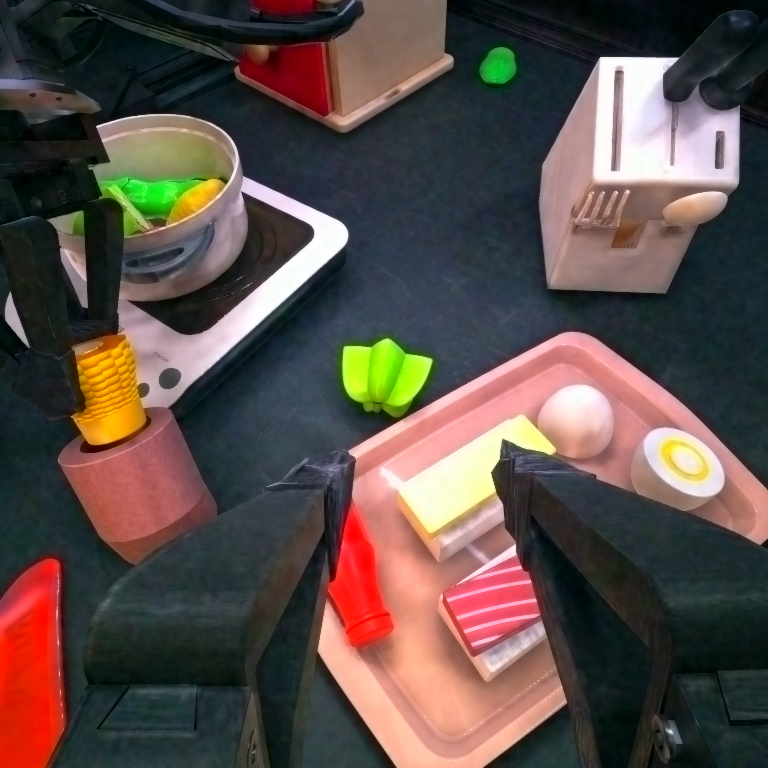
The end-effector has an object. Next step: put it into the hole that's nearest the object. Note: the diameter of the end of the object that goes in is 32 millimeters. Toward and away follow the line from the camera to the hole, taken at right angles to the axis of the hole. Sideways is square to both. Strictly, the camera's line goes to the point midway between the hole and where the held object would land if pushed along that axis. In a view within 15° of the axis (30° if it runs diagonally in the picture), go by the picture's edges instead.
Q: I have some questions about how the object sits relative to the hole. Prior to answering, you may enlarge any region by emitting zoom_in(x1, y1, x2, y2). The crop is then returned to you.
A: zoom_in(30, 320, 200, 490)
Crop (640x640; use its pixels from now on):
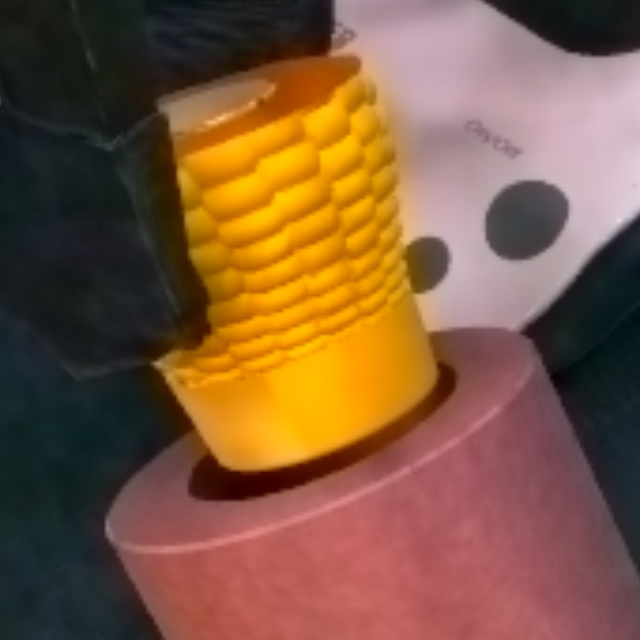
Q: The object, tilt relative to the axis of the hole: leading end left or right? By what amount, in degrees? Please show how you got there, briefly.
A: Leading end at [331, 417]
30 mm back along its center line: [225, 189]
If it were straight, that would be at [219, 191]
The difference has a component of 6.5 px right
At about 9.56 px/mm, that's 6.5 / 9.56 = 0.7 mm
Its tail end leans asin(0.7 / 30) = 1° that way, so its leading end points left
=> 1° left
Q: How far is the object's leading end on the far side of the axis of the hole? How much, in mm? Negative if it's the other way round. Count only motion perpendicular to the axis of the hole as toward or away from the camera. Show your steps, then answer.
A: Leading end at [331, 417], hole at [325, 428]
Gap along the axis ≈ 3.1 mm
Pushed straight in, it lands at [342, 439]
Its miss has a component of 16.6 px to the near side
Scale that way ≈ 2.59 px/mm
Offset = 16.6 / 2.59 = 6.4 mm
=> -6.4
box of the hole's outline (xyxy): [188, 361, 457, 501]
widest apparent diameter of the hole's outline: 293 px
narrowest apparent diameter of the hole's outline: 83 px
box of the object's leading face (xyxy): [218, 363, 441, 474]
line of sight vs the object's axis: 72°
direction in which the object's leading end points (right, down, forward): [0.24, 0.90, 0.38]
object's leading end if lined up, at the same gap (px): [314, 406]
